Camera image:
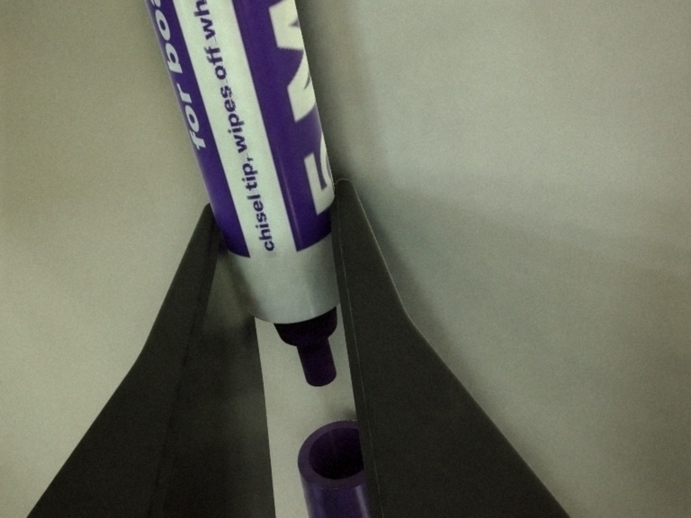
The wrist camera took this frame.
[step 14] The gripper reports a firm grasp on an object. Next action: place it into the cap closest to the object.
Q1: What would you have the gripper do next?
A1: It's lined up and straight, so push it straight in.
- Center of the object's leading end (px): (323, 384)
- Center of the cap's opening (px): (340, 452)
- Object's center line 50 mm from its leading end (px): (244, 88)
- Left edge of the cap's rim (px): (308, 461)
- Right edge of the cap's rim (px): (372, 443)
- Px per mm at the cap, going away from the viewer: 4.4
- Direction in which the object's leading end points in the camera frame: [0.18, 0.82, 0.54]
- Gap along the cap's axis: 16.0 mm
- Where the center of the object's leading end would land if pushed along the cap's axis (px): (341, 452)
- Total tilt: 1°
